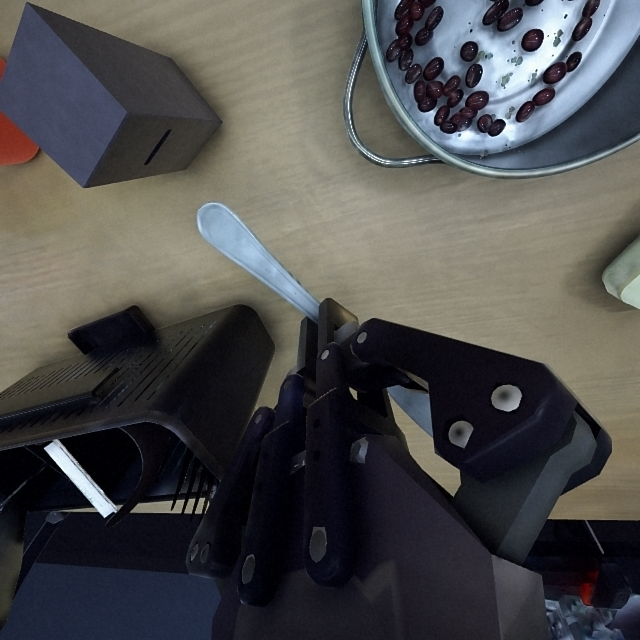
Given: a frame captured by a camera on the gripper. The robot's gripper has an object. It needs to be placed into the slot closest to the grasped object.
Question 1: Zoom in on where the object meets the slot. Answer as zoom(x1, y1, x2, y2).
zoom(40, 70, 310, 340)
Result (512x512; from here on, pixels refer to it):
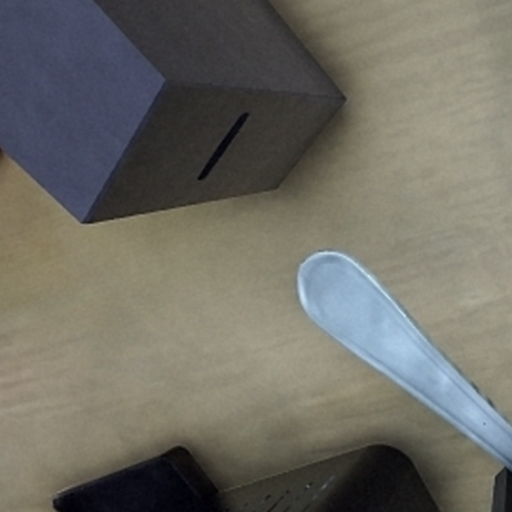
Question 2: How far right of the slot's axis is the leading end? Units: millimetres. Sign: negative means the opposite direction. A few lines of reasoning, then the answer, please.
Leading end at [303, 263], slot at [222, 147]
Gap along the axis ≈ 30.1 mm
Pushed straight in, it lands at [198, 152]
Its miss has a component of 20.5 px left
Scale that way ≈ 4.39 px/mm
Offset = 20.5 / 4.39 = 4.7 mm
Answer: -4.7
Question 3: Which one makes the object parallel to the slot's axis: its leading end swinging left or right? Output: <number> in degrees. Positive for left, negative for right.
-6
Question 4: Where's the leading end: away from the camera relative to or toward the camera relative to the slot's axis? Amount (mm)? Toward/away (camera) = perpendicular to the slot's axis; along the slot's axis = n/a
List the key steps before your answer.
Leading end at [303, 263], slot at [222, 147]
Gap along the axis ≈ 30.1 mm
Pushed straight in, it lands at [198, 152]
Its miss has a component of 12.5 px toward the camera
Scale that way ≈ 1.97 px/mm
Offset = 12.5 / 1.97 = 6.3 mm
Answer: Toward, 6.3 mm
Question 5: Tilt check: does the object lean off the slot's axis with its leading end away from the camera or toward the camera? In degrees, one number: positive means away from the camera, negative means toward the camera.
8
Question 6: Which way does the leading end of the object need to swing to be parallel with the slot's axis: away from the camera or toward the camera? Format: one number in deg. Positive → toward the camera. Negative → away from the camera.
8
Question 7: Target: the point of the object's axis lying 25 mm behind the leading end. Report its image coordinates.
[385, 336]
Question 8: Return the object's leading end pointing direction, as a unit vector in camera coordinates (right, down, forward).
[-0.73, -0.65, -0.20]
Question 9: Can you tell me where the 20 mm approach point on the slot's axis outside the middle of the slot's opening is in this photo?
[289, 220]
